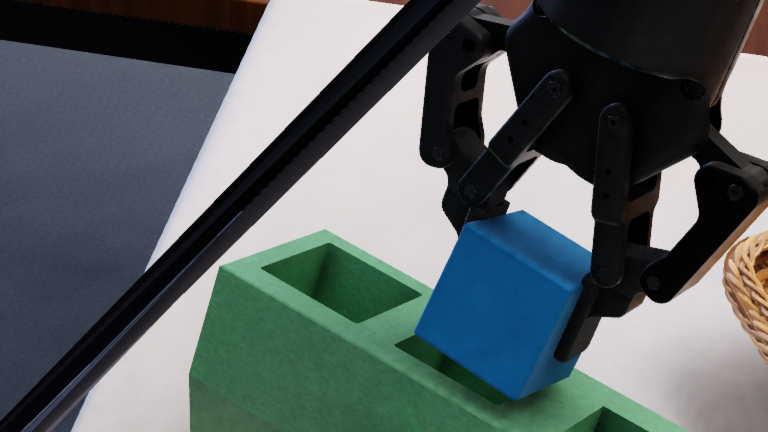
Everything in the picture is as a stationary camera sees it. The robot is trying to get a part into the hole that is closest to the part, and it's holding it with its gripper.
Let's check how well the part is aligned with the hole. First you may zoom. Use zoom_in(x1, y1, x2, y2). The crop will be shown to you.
zoom_in(330, 112, 650, 432)
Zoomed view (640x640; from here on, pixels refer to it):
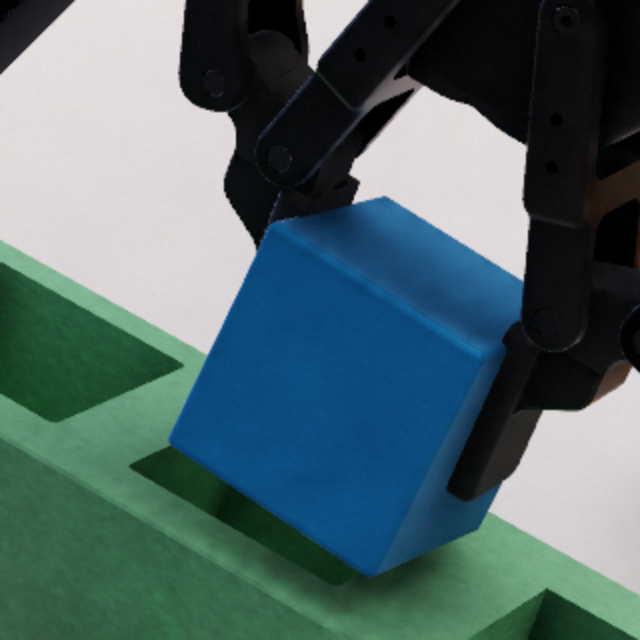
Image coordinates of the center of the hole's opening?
(294, 492)
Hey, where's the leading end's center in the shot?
(323, 488)
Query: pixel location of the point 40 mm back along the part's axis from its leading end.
(411, 312)
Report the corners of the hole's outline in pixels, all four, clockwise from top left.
(125, 466), (256, 404), (458, 517), (336, 588)
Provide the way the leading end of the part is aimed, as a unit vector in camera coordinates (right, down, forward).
[-0.39, 0.86, 0.33]
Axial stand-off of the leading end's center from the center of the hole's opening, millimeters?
9.2 mm
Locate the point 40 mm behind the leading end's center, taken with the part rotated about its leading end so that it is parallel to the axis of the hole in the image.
(388, 308)
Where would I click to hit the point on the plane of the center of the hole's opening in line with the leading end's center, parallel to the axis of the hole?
(309, 529)
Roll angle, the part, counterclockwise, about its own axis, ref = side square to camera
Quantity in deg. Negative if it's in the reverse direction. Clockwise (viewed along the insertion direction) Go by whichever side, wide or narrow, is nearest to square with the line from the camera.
-18.4
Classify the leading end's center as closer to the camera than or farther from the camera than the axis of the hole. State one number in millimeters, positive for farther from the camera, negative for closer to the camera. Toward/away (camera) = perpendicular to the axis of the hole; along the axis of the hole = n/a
-13.3
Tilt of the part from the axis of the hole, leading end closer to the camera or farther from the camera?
closer
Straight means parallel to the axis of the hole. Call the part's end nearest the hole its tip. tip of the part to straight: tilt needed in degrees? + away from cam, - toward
+3.8°
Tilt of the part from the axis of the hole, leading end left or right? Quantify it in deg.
left, 6.3°
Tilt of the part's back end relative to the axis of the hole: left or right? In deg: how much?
right, 6.3°
